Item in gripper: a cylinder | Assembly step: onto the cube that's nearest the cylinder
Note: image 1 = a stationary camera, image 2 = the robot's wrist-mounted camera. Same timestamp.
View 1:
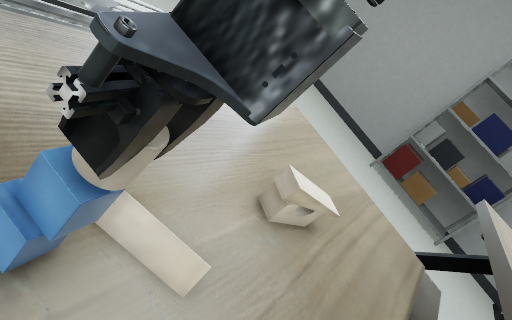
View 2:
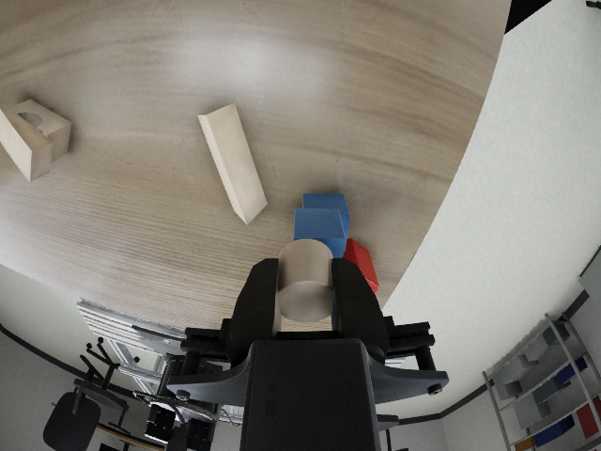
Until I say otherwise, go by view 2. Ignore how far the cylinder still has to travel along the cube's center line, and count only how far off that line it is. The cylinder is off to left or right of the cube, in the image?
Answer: Left

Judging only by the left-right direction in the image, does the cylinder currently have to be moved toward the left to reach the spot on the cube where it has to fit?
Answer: No

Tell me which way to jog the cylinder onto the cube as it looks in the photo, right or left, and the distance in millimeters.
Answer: Right, 7 millimeters

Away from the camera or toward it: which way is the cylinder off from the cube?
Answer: toward

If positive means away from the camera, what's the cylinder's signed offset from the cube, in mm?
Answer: -2 mm
